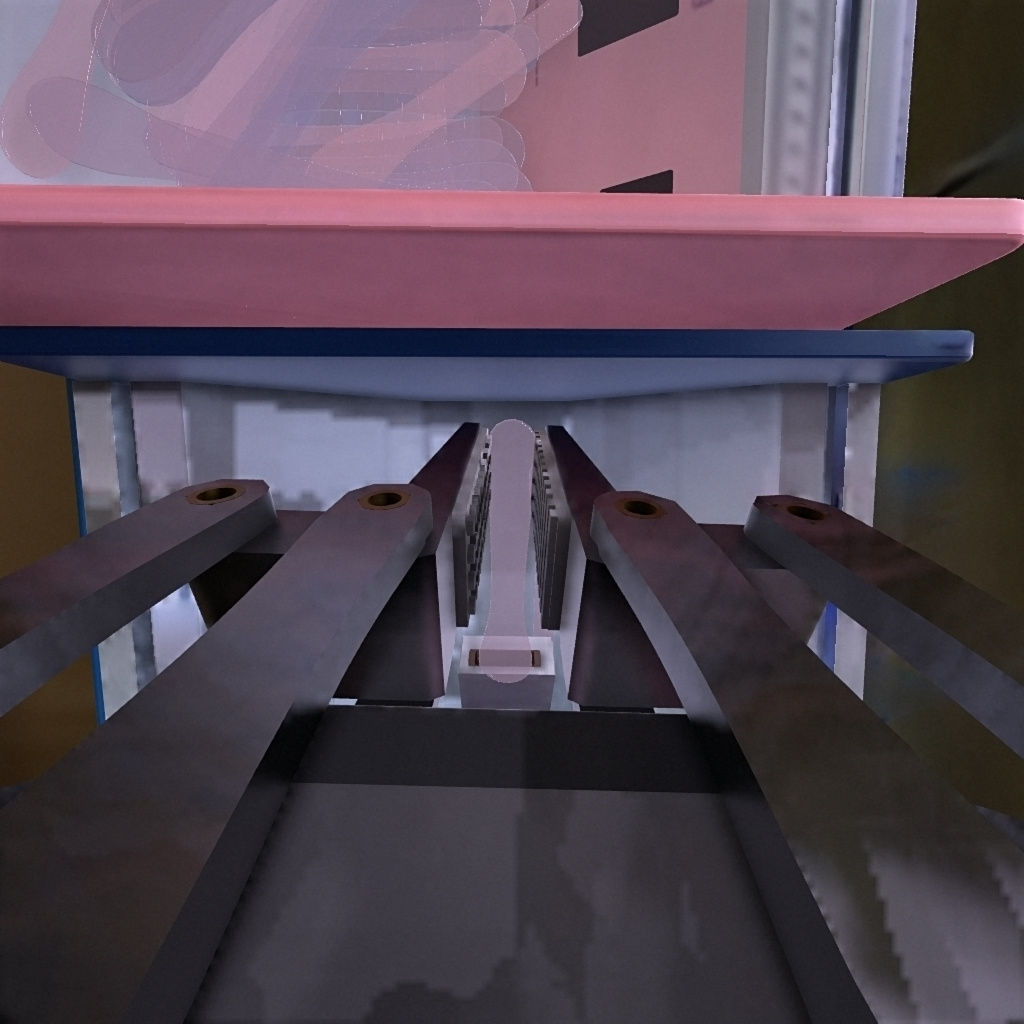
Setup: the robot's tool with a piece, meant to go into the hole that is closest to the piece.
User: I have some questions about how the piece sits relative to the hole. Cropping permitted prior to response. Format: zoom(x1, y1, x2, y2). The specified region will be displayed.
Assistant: zoom(380, 540, 590, 750)
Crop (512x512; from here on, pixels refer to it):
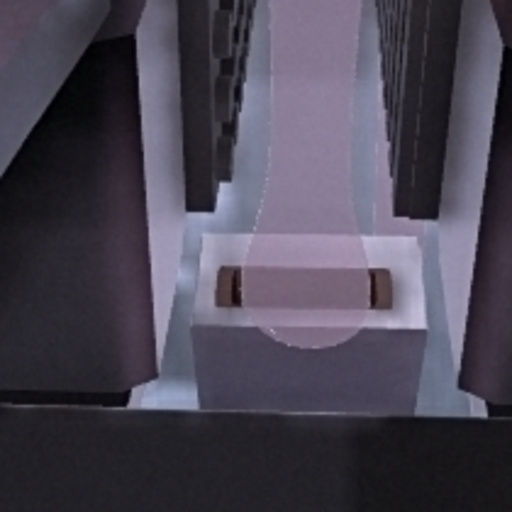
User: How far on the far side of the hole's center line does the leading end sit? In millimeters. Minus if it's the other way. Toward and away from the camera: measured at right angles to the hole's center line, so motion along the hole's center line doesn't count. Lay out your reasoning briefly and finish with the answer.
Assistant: Leading end at (303, 344), hole at (304, 287)
Gap along the axis ≈ 1.4 mm
Pushed straight in, it lands at (303, 348)
Its miss has a component of 61.2 px closer to the camera
Scale that way ≈ 4.94 px/mm
Offset = 61.2 / 4.94 = 12.4 mm
Final answer: -12.4
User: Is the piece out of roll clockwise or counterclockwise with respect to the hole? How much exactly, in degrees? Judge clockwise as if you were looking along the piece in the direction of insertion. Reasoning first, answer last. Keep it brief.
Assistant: Across its leading end, its midline runs from (277, 341) to (329, 347)
Matched to the hole, that would run from (277, 344) to (330, 345)
So it's rolled about 6° clockwise
Final answer: Clockwise, 6°
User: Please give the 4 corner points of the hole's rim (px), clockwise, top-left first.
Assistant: (233, 269), (375, 271), (377, 306), (230, 303)
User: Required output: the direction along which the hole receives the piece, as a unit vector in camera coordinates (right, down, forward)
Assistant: [-0.02, 0.80, 0.60]
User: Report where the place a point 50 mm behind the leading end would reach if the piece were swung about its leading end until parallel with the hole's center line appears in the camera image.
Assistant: (307, 163)
